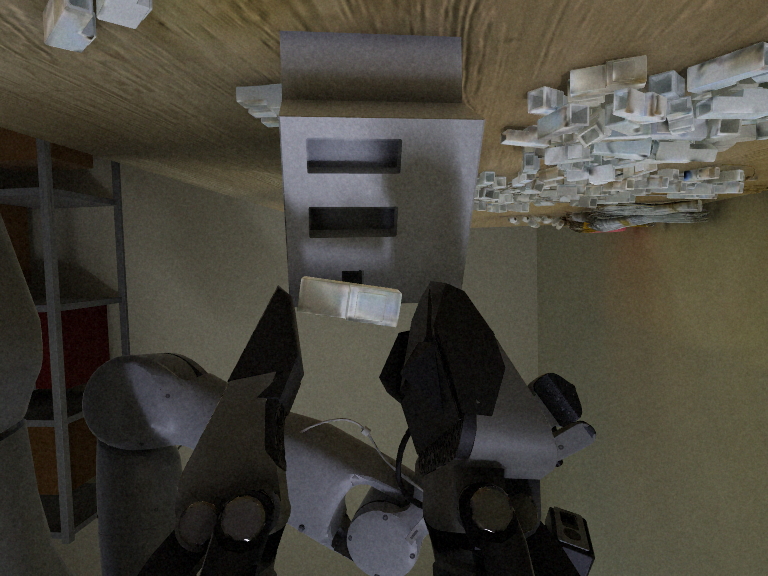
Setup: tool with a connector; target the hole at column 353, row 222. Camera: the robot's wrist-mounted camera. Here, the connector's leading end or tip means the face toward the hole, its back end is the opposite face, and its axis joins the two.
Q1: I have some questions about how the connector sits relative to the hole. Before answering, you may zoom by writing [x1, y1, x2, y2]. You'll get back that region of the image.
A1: [230, 150, 460, 380]
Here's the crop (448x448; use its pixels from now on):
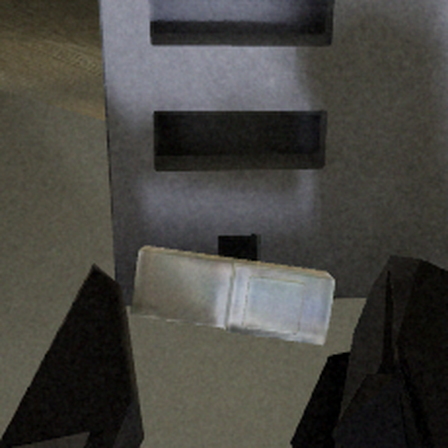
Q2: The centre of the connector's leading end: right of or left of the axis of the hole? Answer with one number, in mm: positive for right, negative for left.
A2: -5
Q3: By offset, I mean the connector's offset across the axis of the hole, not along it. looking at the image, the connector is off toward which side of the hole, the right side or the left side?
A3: the left side
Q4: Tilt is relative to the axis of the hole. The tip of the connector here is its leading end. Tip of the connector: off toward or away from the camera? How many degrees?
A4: Away, 24.6°
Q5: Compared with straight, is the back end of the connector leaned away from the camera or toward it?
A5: Toward the camera
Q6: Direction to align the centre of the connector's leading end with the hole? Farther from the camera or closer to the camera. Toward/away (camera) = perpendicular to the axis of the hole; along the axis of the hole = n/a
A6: Closer
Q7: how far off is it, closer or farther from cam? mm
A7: farther, 11 mm
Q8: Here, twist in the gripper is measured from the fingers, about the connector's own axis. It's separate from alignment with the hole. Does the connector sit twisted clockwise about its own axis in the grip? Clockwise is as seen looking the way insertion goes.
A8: Yes
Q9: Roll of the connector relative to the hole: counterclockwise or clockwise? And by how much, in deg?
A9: Clockwise, 8.8°
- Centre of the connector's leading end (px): (231, 290)
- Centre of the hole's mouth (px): (240, 141)
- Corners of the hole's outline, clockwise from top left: (152, 111), (327, 110), (324, 168), (154, 171)
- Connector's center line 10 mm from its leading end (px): (232, 299)
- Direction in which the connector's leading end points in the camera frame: [-0.08, -0.10, 0.99]
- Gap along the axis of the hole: 25 mm
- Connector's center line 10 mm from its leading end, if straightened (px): (237, 330)
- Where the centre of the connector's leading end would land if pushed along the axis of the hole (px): (219, 208)
